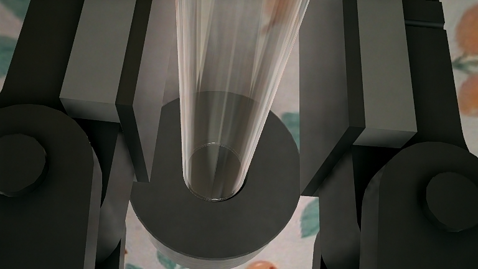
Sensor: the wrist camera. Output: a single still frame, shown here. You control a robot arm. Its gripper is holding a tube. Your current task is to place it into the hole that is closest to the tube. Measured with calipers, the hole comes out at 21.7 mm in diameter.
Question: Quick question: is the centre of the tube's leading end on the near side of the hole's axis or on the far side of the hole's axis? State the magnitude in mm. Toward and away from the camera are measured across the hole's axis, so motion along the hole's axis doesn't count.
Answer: Near side, 2.1 mm
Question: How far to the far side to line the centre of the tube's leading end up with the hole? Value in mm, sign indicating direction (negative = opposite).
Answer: 2.1
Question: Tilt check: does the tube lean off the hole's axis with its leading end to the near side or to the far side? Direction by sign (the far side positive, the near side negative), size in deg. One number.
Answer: -1
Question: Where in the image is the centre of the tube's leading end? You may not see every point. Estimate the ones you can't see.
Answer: [214, 171]
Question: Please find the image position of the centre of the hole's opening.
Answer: [215, 169]
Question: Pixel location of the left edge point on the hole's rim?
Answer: [182, 163]
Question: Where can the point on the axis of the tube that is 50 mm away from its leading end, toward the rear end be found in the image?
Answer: [224, 103]
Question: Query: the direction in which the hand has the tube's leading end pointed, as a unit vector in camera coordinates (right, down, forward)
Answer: [-0.09, 0.37, 0.92]
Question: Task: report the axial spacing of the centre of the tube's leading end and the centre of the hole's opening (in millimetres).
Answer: 4.3 mm
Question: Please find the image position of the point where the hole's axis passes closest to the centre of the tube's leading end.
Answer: [216, 165]
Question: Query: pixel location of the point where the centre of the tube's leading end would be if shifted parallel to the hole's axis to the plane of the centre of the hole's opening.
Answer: [213, 175]
